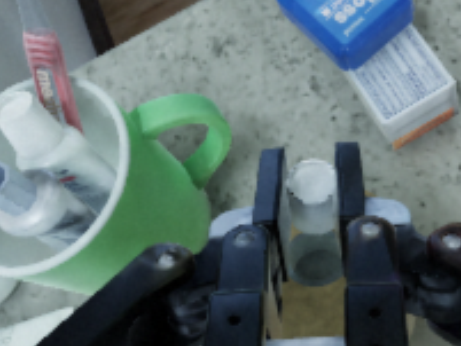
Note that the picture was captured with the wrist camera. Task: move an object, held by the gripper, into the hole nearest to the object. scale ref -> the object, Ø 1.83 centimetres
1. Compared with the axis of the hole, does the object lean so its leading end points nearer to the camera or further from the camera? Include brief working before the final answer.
If it were straight, the object would be seen about 36° from end-on
It's seen about 26° from end-on
Its rear end leans 36 - 26 = 10° nearer to the camera, so its leading end points further from the camera
Answer: further
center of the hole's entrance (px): [316, 257]
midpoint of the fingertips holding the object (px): [313, 172]
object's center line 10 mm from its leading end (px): [314, 195]
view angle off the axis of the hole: 31°
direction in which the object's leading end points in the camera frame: [0.10, 0.42, 0.90]
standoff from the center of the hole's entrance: 28.8 mm
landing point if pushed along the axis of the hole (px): [324, 256]
